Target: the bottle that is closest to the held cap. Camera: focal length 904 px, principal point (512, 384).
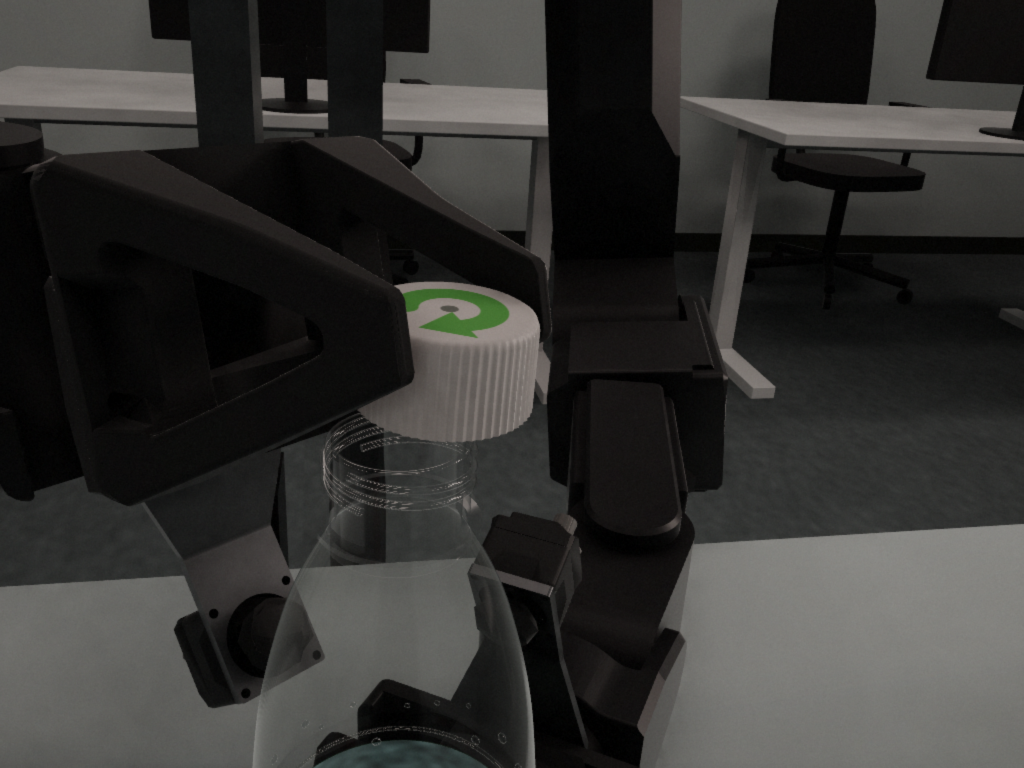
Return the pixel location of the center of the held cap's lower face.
(443, 399)
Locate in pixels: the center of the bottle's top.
(399, 437)
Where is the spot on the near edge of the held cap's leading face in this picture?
(444, 442)
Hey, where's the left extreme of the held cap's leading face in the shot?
(353, 394)
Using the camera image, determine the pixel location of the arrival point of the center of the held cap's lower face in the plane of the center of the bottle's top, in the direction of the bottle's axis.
(441, 450)
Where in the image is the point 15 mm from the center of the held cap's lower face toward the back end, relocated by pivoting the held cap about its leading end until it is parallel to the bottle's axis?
(446, 319)
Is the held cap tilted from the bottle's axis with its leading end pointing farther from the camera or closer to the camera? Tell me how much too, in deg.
farther, 1°
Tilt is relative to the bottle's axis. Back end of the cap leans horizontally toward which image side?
Right
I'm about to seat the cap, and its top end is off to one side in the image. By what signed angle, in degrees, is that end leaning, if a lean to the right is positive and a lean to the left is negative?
2°
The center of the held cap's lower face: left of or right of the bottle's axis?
right
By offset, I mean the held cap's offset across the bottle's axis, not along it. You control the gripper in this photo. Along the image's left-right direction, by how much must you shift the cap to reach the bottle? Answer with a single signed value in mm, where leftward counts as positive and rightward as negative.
+7.7 mm
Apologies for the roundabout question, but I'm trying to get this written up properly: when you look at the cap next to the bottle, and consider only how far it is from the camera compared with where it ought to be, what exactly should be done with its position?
Move it farther from the camera
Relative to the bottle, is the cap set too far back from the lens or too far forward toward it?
Too far forward toward the lens, 4.6 mm.
